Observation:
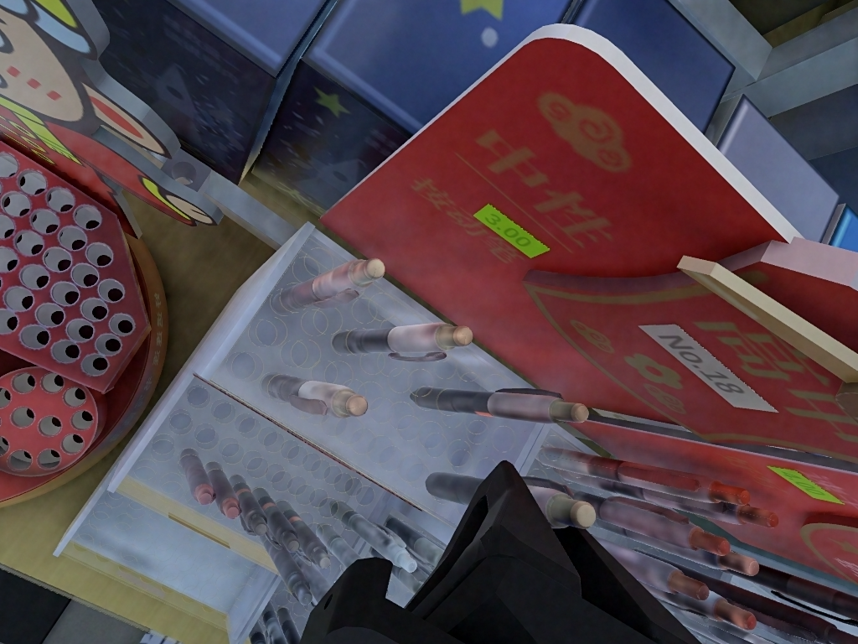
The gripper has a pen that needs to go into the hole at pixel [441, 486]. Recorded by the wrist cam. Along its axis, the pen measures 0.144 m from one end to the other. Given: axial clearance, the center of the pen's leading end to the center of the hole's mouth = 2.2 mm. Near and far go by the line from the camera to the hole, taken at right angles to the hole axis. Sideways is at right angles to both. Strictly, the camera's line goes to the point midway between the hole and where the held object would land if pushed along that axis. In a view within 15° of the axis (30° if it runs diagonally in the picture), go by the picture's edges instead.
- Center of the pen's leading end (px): (428, 482)
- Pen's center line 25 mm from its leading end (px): (444, 485)
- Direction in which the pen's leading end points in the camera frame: [-0.26, 0.19, 0.95]
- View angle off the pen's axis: 15 deg
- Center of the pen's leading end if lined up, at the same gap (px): (442, 488)
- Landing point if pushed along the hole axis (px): (427, 481)
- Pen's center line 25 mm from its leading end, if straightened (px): (451, 495)
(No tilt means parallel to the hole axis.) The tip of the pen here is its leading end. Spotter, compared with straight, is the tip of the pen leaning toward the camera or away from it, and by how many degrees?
Away from the camera, 11°
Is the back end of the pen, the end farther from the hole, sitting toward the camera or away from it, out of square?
Toward the camera
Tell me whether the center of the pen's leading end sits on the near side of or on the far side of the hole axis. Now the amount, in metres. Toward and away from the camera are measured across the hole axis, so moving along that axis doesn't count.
0.008 m to the near side
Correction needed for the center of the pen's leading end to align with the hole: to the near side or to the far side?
Far side
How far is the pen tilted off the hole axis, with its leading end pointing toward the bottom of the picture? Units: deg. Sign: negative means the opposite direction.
4
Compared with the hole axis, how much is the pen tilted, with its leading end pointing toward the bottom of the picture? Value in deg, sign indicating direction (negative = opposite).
4
